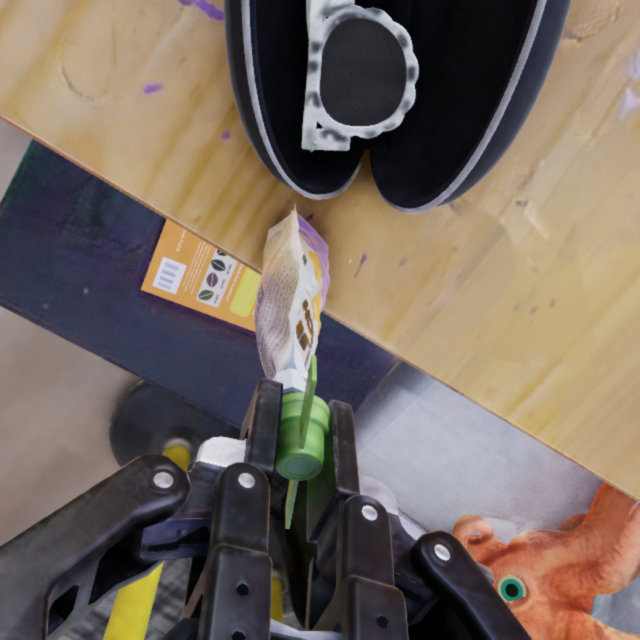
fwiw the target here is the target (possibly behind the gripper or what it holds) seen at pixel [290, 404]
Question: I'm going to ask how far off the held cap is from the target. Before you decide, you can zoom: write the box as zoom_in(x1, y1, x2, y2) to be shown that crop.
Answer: zoom_in(220, 360, 370, 510)
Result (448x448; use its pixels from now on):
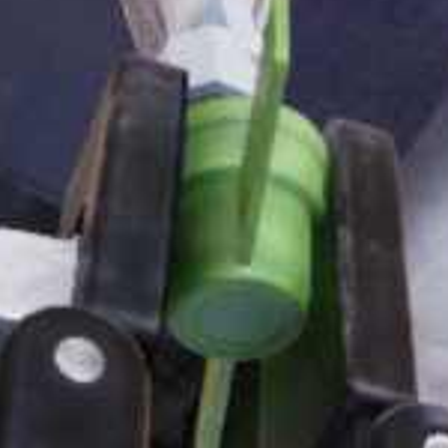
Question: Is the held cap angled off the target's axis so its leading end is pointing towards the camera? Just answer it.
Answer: yes
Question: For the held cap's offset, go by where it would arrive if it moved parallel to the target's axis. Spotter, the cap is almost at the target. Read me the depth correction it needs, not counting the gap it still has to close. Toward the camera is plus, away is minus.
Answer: -1.7 mm
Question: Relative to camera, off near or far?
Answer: Near
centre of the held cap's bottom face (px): (236,156)
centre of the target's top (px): (210,132)
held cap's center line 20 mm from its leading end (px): (238,322)
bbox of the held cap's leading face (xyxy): [145, 94, 326, 215]
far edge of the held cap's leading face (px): (240,215)
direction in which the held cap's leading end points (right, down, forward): [-0.04, -0.64, 0.77]
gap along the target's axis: 7.5 mm
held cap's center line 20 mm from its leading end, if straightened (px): (245,278)
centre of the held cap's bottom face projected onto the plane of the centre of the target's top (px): (233,117)
